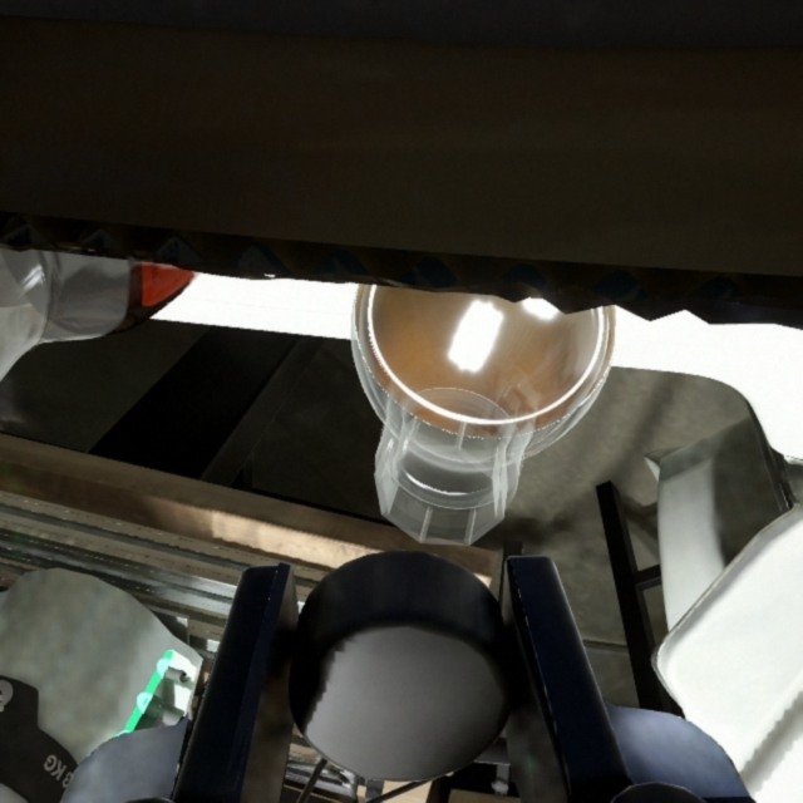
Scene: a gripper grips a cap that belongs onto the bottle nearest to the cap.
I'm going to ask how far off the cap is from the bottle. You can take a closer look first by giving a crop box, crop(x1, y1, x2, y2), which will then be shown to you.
crop(180, 290, 670, 780)
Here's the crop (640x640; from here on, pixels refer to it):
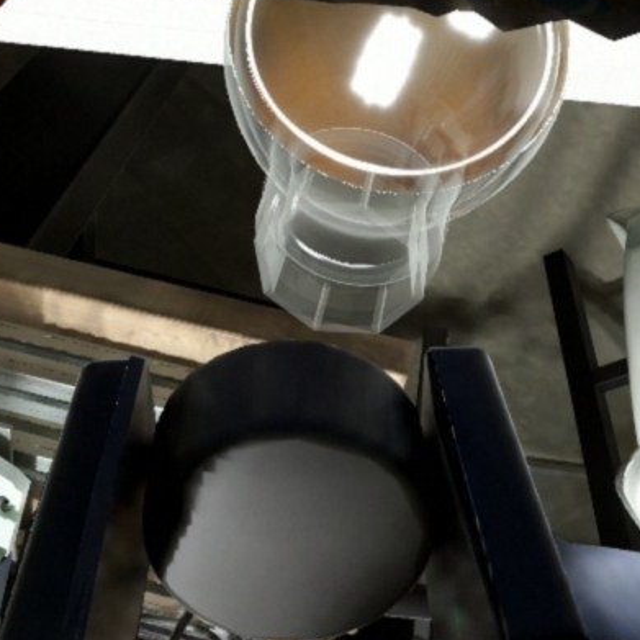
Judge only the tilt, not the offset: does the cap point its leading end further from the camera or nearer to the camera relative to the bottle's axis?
further
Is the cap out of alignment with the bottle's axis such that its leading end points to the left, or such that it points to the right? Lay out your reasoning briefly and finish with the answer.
Leading end at [289, 450]
10 mm back along its center line: [289, 519]
If it were straight, that would be at [269, 529]
The difference has a component of 16.7 px to the right
At about 9.89 px/mm, that's 16.7 / 9.89 = 1.7 mm
Its tail end leans asin(1.7 / 10) = 10° that way, so its leading end points to the left
Final answer: left
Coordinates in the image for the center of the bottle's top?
[337, 270]
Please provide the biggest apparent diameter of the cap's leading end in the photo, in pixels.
270 px
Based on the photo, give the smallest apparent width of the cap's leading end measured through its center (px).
213 px
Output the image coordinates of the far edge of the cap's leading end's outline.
[268, 550]
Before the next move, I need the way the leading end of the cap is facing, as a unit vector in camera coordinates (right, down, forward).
[0.00, -0.40, 0.92]
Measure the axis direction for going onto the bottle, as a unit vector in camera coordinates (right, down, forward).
[0.20, -0.53, 0.82]
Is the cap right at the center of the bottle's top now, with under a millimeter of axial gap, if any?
no
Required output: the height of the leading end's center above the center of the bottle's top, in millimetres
31.8 mm
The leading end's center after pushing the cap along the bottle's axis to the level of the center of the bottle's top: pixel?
[335, 268]
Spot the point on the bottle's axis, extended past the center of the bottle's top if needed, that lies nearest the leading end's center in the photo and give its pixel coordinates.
[292, 453]
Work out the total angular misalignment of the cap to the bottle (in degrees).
15°
